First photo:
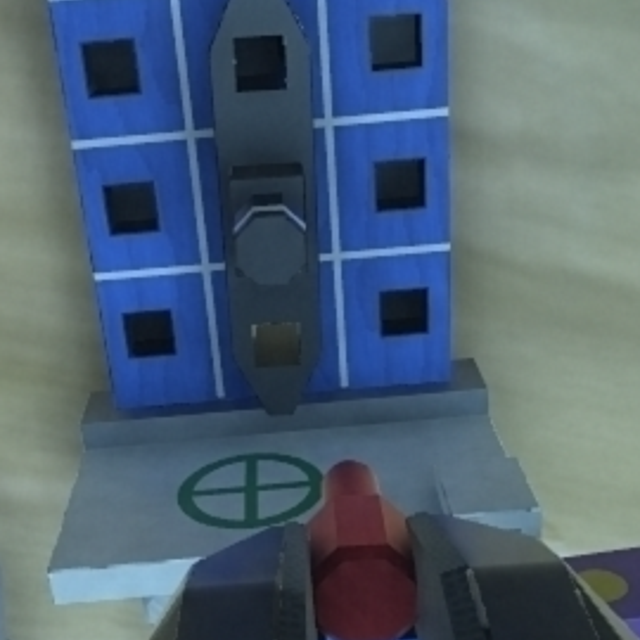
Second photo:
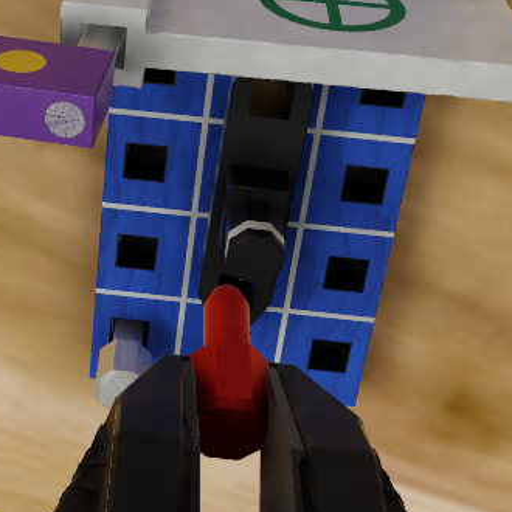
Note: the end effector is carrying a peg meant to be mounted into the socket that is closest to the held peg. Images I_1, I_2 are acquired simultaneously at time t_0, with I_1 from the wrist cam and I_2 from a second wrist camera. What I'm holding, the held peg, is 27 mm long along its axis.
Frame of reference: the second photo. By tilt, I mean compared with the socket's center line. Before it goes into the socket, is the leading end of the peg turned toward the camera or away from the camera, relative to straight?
toward

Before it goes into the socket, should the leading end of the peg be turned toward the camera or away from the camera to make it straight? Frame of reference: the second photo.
away

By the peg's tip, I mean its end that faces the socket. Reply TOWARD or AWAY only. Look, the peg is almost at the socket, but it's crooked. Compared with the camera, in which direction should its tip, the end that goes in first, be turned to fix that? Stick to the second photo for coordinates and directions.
AWAY

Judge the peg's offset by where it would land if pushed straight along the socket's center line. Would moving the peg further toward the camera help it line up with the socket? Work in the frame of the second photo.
Yes

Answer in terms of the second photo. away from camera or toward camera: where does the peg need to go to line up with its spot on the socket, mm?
toward camera, 3.9 mm

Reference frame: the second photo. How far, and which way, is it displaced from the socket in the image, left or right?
8.4 mm left
